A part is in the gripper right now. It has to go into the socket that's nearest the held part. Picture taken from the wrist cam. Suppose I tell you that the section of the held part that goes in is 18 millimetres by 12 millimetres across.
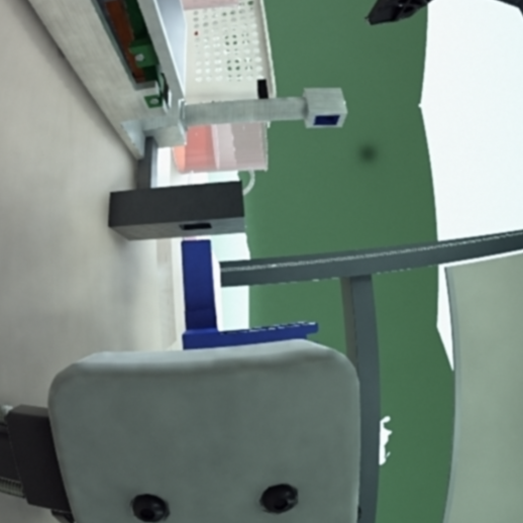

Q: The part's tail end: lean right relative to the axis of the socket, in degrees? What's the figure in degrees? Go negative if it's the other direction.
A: +1
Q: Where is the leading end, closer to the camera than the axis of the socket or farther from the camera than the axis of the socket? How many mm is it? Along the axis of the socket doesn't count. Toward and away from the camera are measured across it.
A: Unclear from this view: somewhere between 2 mm closer and 8 mm farther. I'd look again from closer, or from another side.
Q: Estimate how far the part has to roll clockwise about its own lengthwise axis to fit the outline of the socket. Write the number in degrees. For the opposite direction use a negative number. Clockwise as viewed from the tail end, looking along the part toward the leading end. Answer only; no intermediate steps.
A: -7
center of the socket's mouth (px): (195, 226)
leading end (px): (196, 241)
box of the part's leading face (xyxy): [180, 238, 210, 244]
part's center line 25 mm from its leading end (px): (198, 282)
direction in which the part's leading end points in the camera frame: [-0.08, -0.96, 0.26]
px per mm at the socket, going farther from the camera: 0.4
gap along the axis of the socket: 9 mm
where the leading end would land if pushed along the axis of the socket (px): (195, 226)
